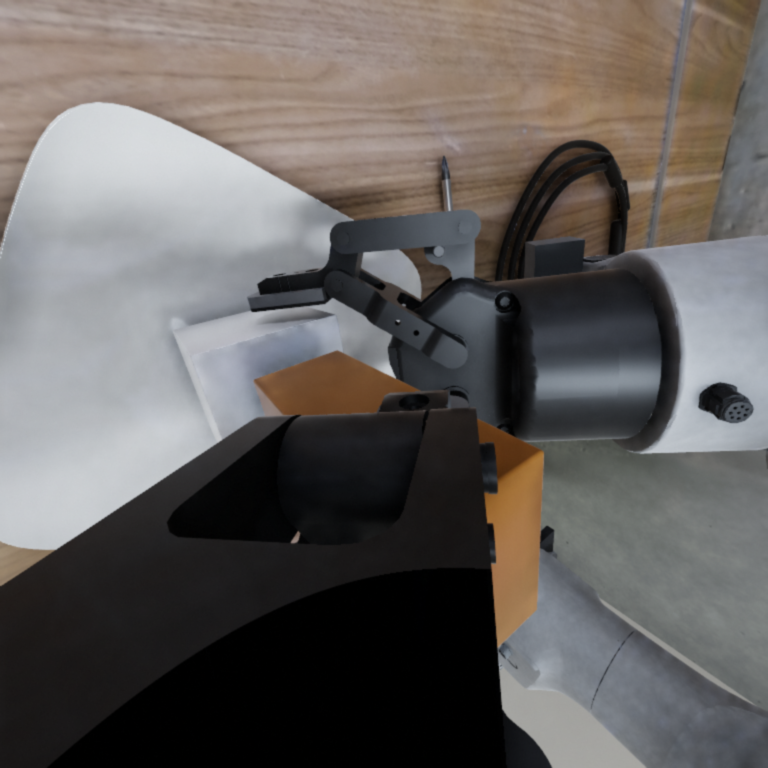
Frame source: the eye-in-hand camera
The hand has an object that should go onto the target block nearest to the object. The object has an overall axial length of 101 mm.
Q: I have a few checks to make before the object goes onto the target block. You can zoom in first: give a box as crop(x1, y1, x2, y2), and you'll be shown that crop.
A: crop(60, 260, 430, 630)
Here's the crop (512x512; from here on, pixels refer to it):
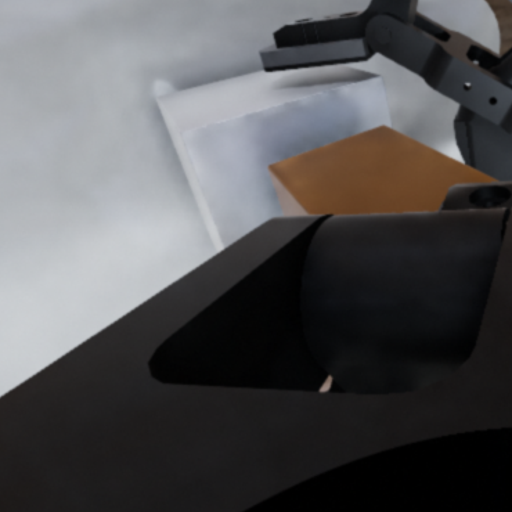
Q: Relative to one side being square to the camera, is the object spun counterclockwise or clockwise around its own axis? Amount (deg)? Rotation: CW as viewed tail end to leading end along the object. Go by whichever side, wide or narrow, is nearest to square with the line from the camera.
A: clockwise, 26°
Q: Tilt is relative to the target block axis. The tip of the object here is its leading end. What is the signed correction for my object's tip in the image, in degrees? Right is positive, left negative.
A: -2°
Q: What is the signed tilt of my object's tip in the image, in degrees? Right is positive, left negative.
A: 2°
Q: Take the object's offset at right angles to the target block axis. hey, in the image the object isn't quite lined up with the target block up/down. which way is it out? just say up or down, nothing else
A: down
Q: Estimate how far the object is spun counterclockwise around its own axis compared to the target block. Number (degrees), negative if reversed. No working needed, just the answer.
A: 1
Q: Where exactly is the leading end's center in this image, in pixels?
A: (350, 220)
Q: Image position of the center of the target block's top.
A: (317, 191)
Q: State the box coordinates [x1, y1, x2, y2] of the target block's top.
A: [178, 74, 414, 313]
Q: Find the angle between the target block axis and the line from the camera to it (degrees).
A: 28°
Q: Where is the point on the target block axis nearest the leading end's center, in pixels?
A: (337, 208)
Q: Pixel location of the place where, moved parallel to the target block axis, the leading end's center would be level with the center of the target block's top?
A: (329, 203)
